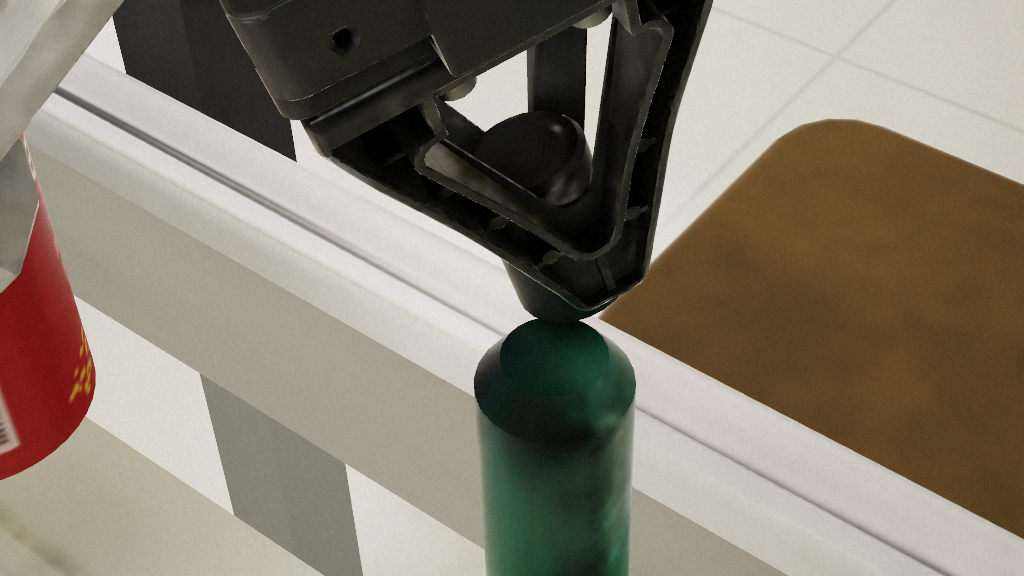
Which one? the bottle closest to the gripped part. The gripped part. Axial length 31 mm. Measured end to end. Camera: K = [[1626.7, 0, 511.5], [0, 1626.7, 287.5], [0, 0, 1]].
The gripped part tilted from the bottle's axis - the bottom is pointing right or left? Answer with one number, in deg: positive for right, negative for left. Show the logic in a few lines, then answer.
Bottom at [573, 277]
30 mm back along its center line: [525, 156]
If it were straight, that would be at [573, 147]
The difference has a component of 48.9 px left
At about 6.07 px/mm, that's 48.9 / 6.07 = 8.1 mm
Its upper end leans asin(8.1 / 30) = 16° that way, so its bottom points right
So: 16

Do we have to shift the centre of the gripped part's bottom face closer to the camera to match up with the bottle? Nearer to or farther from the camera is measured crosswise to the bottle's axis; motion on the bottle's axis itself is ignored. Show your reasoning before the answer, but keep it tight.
Bottom at [573, 277], bottle at [554, 355]
Gap along the axis ≈ 3.7 mm
Pushed straight on, it lands at [573, 292]
Its miss has a component of 62.9 px farther from the camera
Scale that way ≈ 4.09 px/mm
Offset = 62.9 / 4.09 = 15.4 mm
So: yes

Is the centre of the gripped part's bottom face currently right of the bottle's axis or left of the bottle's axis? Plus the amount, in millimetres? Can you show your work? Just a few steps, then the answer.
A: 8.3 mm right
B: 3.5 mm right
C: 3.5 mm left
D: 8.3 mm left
Bottom at [573, 277], bottle at [554, 355]
Gap along the axis ≈ 3.7 mm
Pushed straight on, it lands at [573, 292]
Its miss has a component of 19.8 px right
Scale that way ≈ 5.69 px/mm
Offset = 19.8 / 5.69 = 3.5 mm
So: B

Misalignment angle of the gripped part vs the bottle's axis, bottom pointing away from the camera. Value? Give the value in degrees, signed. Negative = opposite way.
2

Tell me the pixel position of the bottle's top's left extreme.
[495, 355]

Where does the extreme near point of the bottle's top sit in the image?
[554, 400]

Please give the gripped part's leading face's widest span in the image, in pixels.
118 px

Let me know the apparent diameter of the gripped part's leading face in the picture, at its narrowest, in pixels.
82 px

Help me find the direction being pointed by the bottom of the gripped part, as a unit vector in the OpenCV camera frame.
[0.29, 0.66, 0.69]

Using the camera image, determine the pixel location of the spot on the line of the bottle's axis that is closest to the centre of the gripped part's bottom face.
[554, 340]

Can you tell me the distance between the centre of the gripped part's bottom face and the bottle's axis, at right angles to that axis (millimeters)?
15.8 mm
